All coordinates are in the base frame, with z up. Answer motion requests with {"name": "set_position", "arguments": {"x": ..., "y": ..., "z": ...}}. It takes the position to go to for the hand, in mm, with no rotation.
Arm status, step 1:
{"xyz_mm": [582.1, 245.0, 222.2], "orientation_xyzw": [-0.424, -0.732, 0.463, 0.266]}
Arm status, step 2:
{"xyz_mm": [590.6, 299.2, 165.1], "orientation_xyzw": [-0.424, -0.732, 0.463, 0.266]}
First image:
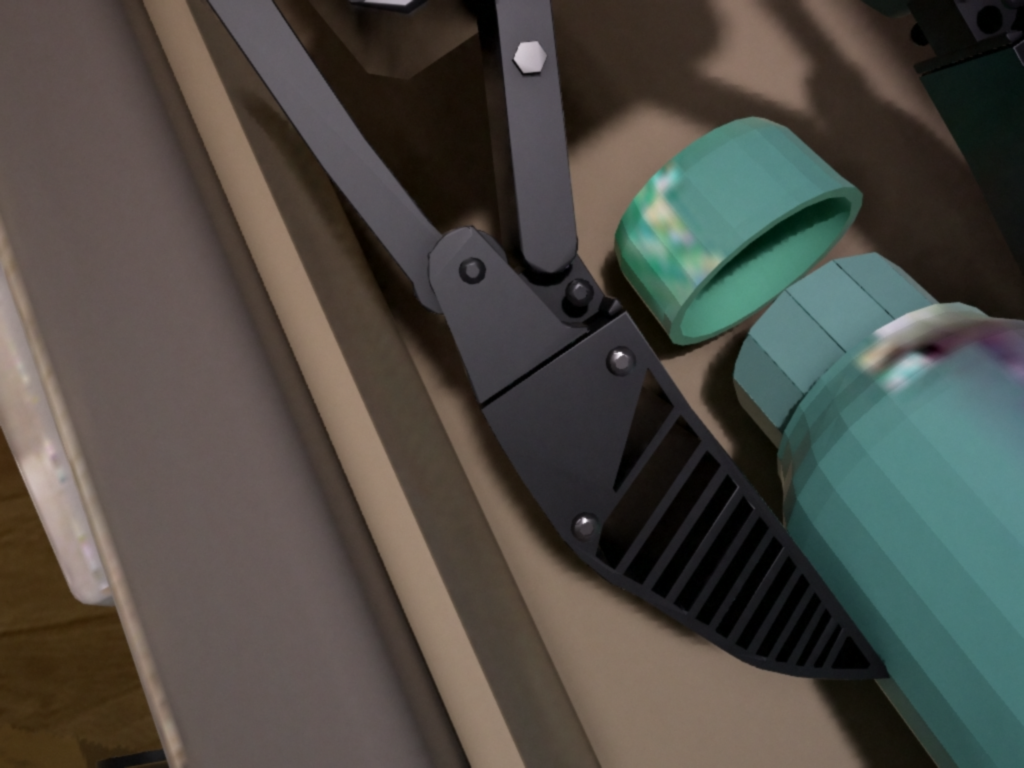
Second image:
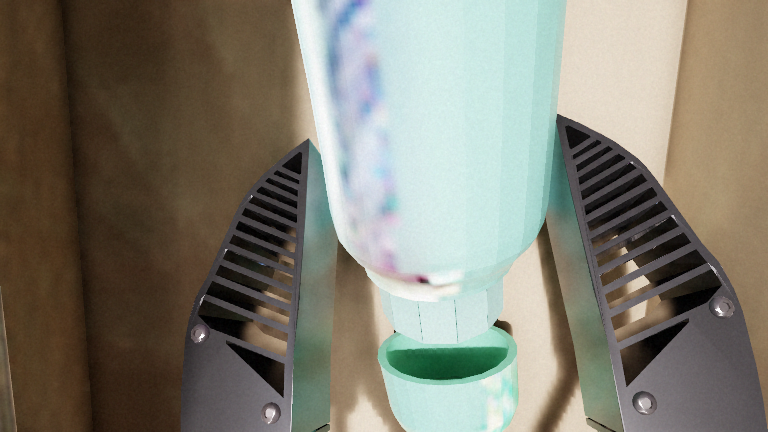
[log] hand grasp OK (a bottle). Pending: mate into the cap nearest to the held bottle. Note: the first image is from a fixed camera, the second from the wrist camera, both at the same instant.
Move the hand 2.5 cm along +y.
{"name": "set_position", "arguments": {"x": 590.6, "y": 324.2, "z": 165.1}}
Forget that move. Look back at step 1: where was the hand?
[582.1, 245.0, 222.2]
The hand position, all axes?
[590.6, 299.2, 165.1]
